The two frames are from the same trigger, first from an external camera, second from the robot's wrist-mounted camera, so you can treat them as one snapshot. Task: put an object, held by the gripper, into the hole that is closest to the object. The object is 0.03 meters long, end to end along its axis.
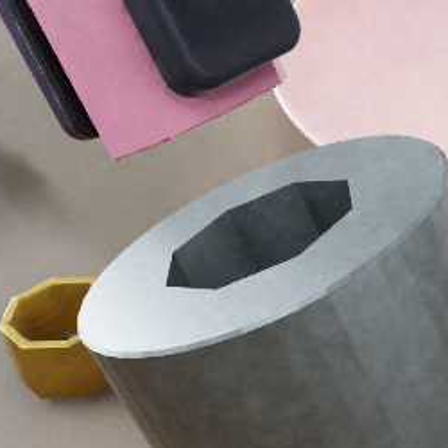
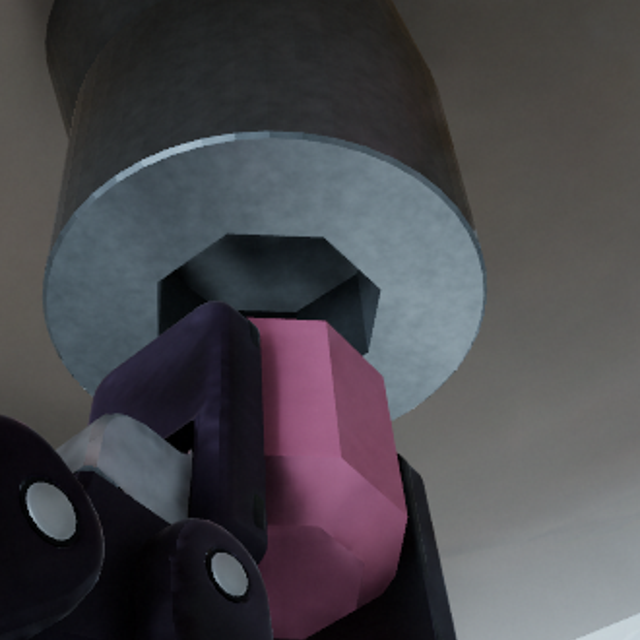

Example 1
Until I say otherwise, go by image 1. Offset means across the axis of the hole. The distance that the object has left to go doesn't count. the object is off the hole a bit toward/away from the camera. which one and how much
away, 3 mm
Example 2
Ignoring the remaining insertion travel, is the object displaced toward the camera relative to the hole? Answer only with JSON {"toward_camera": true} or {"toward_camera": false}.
{"toward_camera": false}
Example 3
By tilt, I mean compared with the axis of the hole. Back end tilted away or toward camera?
away
